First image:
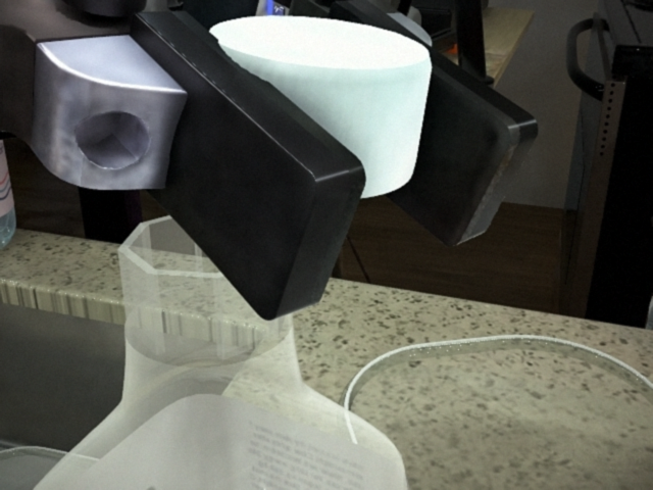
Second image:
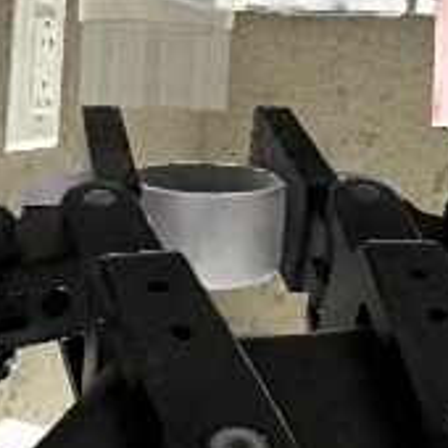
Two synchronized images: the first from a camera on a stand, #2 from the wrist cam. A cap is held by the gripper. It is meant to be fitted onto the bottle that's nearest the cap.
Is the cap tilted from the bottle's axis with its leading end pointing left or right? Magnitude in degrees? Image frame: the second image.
1.2° left
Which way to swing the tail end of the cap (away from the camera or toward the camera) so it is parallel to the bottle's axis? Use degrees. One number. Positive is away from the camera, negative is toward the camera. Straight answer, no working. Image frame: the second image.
-5.3
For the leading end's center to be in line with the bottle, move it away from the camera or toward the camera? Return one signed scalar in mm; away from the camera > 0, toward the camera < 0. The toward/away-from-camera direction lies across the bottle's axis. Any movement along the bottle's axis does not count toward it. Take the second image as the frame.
-11.8
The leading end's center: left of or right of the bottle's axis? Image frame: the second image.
right
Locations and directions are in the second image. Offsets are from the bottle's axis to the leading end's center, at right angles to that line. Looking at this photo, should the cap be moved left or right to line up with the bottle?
It should be moved left.
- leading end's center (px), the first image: [308, 156]
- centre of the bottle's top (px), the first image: [205, 240]
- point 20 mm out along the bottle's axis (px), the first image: [196, 107]
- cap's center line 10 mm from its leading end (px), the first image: [315, 88]
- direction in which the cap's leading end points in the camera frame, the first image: [-0.10, 0.88, 0.46]
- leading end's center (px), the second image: [203, 177]
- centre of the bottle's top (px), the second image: [150, 107]
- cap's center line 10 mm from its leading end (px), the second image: [200, 230]
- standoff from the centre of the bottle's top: 12.7 mm
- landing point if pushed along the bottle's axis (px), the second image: [208, 108]
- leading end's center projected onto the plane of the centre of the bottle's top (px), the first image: [308, 237]
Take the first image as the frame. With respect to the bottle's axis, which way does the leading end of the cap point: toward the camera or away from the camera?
away
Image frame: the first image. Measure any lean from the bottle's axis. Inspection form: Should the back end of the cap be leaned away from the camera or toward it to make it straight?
The back end should be leaned 2.6° away from the camera.
